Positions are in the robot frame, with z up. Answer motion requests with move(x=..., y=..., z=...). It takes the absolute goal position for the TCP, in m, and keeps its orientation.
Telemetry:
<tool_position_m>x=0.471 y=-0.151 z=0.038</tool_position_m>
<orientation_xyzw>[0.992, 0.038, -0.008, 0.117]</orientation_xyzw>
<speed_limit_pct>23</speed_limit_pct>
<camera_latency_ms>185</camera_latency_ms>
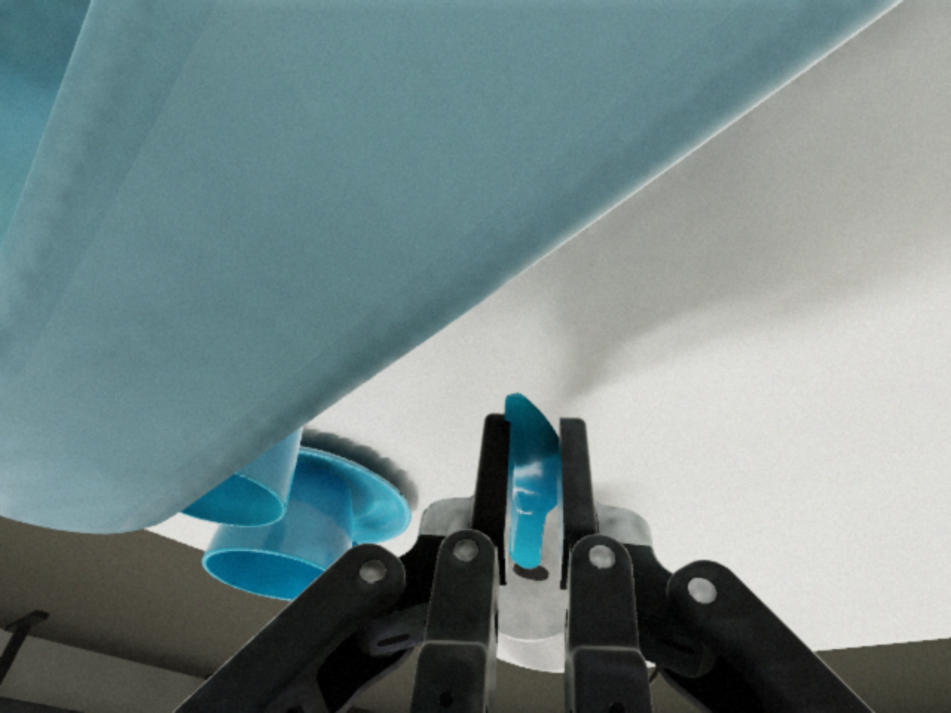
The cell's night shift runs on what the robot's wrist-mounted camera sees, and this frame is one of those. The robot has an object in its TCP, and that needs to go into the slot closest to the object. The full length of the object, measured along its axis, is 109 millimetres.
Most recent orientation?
[0.992, 0.038, -0.008, 0.117]
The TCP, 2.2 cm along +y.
move(x=0.471, y=-0.129, z=0.038)
